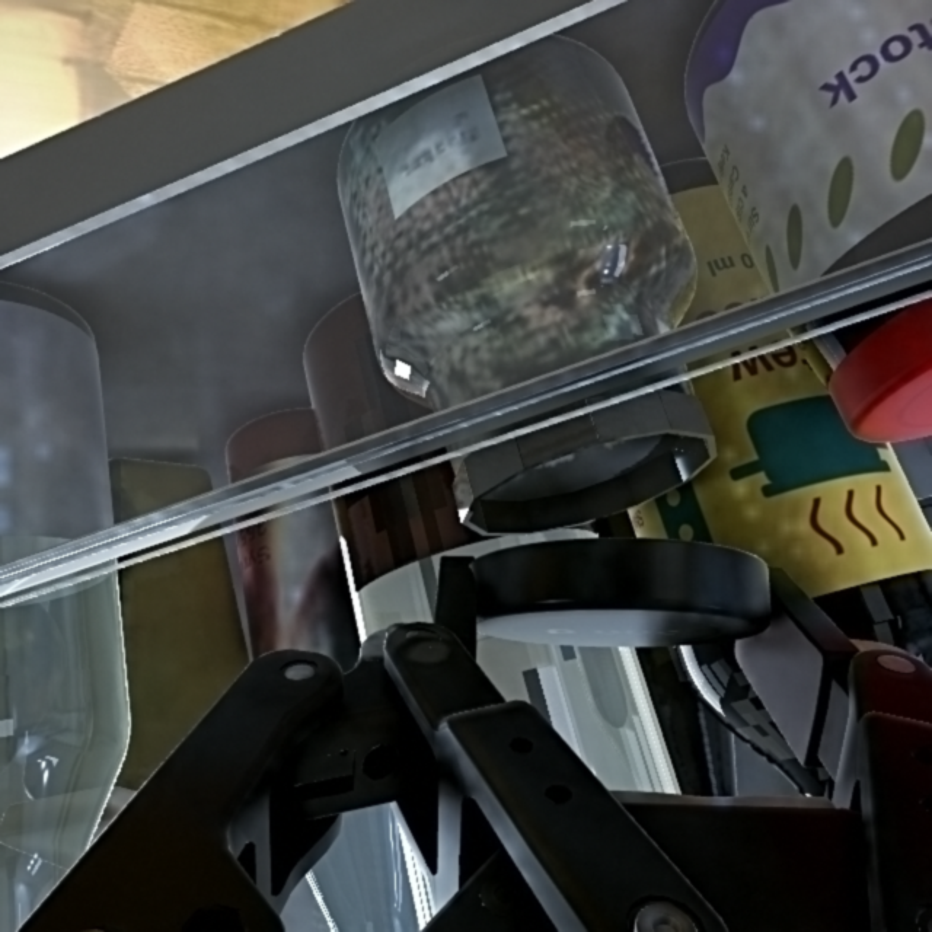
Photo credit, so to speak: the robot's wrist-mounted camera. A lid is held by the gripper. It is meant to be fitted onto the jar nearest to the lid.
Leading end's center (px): [612, 571]
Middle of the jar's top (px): [589, 490]
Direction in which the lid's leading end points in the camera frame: [0.03, -0.95, 0.32]
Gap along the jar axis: 15 mm
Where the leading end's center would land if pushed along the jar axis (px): [590, 501]
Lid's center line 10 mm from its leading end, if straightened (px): [627, 619]
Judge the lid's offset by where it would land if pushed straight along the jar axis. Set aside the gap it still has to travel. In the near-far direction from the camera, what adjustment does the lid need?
Move it nearer the camera.
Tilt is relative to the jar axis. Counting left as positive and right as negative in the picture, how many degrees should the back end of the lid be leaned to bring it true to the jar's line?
-15°
